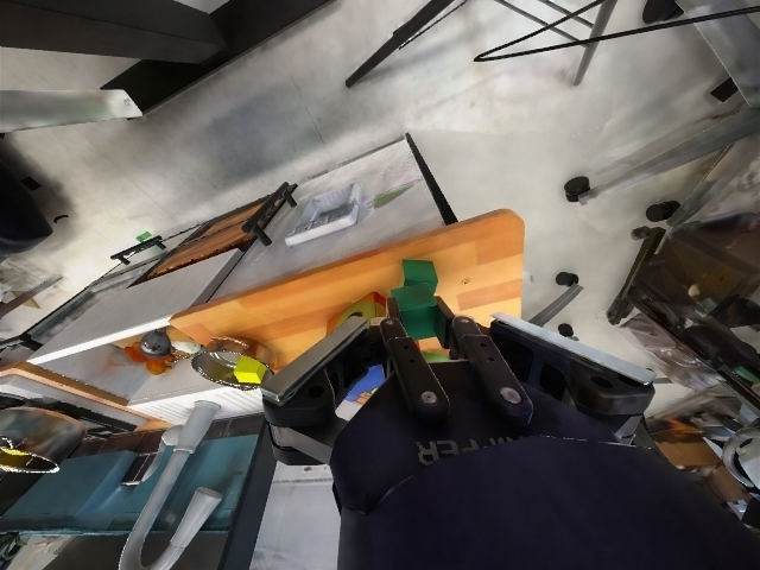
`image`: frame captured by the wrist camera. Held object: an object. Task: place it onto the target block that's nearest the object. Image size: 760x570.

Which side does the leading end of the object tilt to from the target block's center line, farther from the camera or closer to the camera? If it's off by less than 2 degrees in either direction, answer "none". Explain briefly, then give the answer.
Leading end at [410, 301]
20 mm back along its center line: [415, 316]
If it were straight, that would be at [413, 320]
The difference has a component of 3.0 px closer to the camera
At about 0.87 px/mm, that's 3.0 / 0.87 = 3.4 mm
Its tail end leans asin(3.4 / 20) = 10° that way, so its leading end points farther from the camera
So: Farther
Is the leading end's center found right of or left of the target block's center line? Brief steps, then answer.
Leading end at [410, 301], target block at [418, 292]
Gap along the axis ≈ 18.7 mm
Pushed straight on, it lands at [408, 285]
Its miss has a component of 9.2 px left
Scale that way ≈ 1.15 px/mm
Offset = 9.2 / 1.15 = 8.0 mm
So: Left
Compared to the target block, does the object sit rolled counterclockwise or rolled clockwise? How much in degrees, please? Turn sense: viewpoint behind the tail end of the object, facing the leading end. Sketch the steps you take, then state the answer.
Across its leading end, its midline runs from [392, 304] to [428, 297]
Matched to the target block, that would run from [392, 300] to [428, 301]
So it's rolled about 13° counterclockwise
So: 13 degrees counterclockwise
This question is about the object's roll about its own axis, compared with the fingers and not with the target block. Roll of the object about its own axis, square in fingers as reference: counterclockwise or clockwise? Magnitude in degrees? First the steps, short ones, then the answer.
Across its leading end, its midline runs from [392, 304] to [428, 297]
Square in the fingers, that would run from [392, 302] to [428, 300]
So it's rolled about 9° counterclockwise
So: 9 degrees counterclockwise
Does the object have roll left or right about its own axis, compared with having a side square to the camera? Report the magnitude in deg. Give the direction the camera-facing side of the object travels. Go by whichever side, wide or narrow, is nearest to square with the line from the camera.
10 degrees right
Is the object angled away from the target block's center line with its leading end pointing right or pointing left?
Left
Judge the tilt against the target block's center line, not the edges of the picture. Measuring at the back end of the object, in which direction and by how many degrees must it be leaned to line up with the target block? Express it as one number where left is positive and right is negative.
+6°
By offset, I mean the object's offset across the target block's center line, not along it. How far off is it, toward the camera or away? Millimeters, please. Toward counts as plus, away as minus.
+10.5 mm
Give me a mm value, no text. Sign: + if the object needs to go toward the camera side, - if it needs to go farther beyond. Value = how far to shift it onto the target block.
-10.5
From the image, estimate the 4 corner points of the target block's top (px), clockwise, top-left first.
[404, 279], [439, 280], [431, 304], [400, 303]
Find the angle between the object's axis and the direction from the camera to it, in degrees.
37
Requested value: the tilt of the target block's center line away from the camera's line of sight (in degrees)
45
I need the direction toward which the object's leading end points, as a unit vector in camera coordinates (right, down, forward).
[-0.08, -0.52, 0.85]
